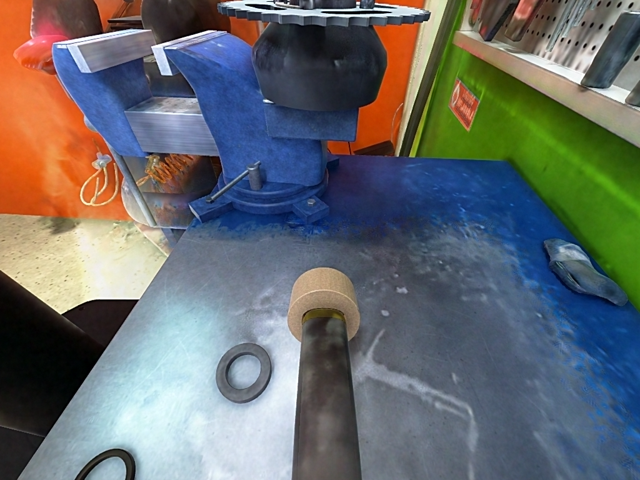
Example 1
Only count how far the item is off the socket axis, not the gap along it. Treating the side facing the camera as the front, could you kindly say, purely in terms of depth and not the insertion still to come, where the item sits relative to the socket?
In front of it

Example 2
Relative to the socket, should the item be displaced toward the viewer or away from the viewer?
Away from the viewer
